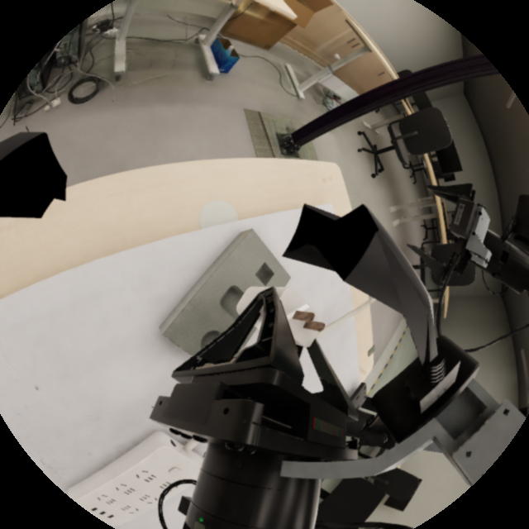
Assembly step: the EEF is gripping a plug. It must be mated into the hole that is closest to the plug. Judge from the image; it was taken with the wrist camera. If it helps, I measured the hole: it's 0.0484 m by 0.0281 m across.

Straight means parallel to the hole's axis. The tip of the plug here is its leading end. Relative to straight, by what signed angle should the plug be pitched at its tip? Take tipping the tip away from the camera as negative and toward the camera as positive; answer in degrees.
+2.5°

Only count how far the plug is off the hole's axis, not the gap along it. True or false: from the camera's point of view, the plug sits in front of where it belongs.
True

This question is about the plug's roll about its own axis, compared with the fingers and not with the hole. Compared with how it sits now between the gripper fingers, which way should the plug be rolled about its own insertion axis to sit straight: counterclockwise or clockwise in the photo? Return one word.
clockwise

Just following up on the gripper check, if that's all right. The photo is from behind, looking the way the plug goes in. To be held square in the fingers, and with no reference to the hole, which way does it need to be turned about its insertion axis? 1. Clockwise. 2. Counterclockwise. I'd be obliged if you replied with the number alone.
1

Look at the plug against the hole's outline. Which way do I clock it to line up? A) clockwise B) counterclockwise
A

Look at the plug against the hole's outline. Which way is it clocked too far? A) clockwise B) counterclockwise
B

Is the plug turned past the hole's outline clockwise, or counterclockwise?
counterclockwise
